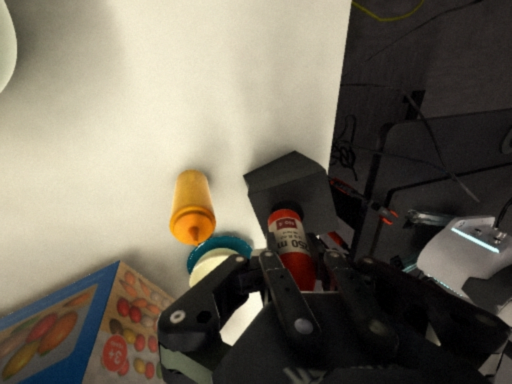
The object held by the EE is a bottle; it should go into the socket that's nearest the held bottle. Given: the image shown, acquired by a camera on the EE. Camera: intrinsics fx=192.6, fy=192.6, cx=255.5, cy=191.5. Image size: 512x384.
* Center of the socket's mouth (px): (286, 215)
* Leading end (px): (283, 220)
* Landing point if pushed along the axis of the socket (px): (282, 216)
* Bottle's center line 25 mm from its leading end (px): (287, 238)

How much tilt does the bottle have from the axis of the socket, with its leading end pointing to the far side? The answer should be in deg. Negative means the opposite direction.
-11.6

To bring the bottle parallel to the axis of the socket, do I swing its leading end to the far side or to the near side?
Far side
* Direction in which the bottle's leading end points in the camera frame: [-0.02, -0.55, 0.84]
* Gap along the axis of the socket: 8.4 mm
